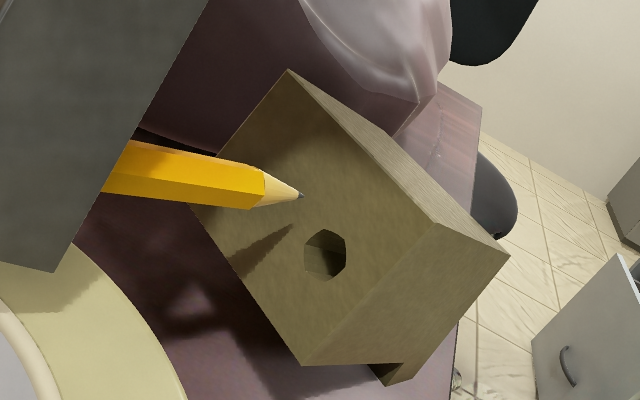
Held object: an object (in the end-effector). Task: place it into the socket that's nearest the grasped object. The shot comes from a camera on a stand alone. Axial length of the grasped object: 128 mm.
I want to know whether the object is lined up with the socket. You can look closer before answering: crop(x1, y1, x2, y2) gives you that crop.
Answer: crop(110, 40, 390, 320)
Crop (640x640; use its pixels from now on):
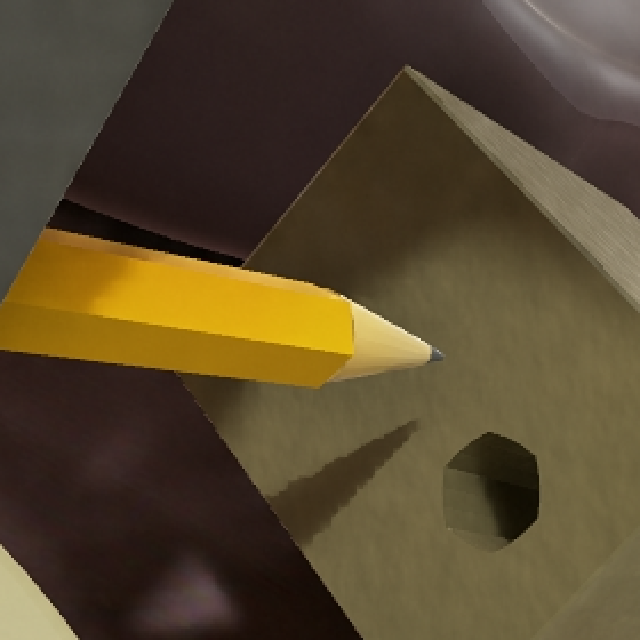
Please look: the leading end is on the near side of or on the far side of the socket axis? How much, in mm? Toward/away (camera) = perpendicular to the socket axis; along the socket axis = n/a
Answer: 3.8 mm to the far side
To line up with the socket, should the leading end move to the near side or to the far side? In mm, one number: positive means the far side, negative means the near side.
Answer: -3.8
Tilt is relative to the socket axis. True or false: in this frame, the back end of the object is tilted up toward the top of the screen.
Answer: False
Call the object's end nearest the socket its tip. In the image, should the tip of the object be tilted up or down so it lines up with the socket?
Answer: down
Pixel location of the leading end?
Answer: [441, 356]
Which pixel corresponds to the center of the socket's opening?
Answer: [490, 492]
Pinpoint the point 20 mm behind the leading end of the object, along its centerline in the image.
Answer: [290, 331]
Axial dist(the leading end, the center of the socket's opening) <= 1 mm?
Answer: No
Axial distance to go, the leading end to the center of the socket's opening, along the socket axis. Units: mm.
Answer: 7.9 mm
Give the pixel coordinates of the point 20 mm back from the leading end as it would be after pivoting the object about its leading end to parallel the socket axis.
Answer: [296, 303]
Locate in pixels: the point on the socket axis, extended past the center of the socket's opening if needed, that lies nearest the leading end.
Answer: [442, 480]
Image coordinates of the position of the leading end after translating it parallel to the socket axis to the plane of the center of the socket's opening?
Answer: [488, 374]
